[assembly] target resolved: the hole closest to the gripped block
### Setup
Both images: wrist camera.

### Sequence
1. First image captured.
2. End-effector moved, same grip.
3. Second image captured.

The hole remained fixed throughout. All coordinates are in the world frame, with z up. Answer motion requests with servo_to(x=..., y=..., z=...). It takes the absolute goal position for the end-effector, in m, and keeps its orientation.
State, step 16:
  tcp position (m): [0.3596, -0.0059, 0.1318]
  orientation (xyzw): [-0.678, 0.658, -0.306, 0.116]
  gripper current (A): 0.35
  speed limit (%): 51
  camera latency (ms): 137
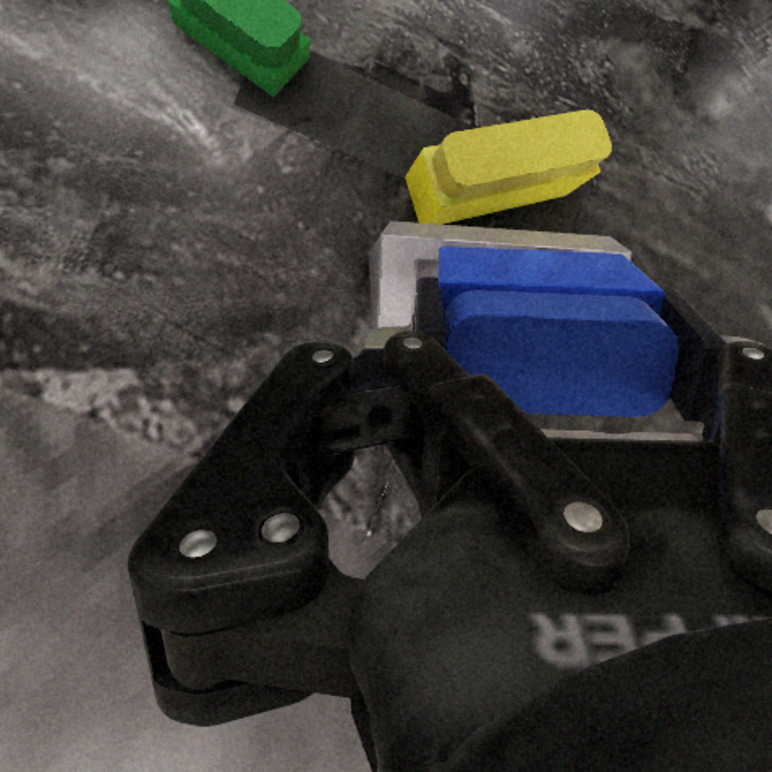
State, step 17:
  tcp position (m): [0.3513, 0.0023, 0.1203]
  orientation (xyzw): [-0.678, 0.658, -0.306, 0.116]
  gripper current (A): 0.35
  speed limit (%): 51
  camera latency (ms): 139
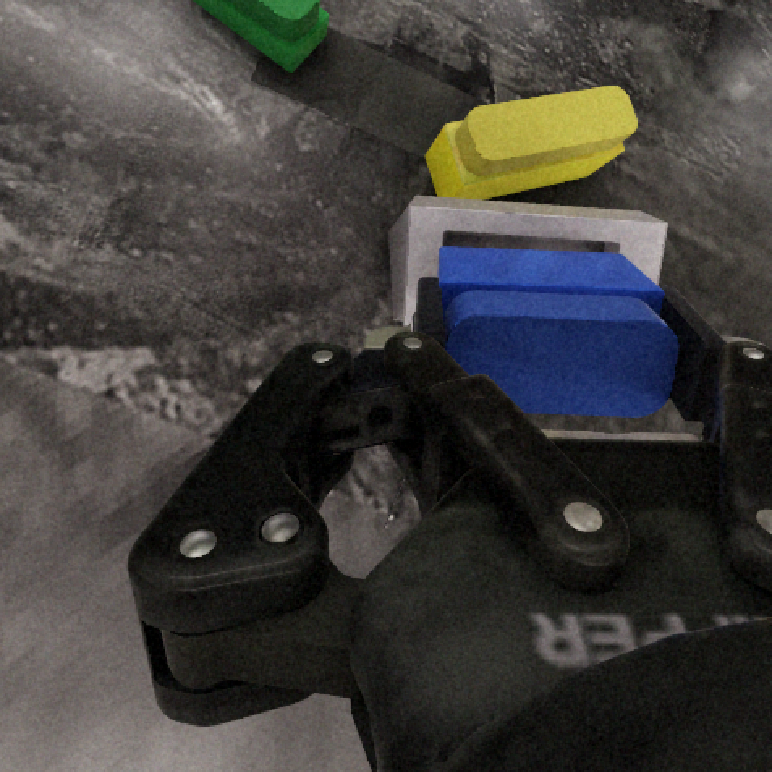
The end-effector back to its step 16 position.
servo_to(x=0.3596, y=-0.0059, z=0.1318)
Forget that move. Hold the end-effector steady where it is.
servo_to(x=0.3513, y=0.0023, z=0.1203)
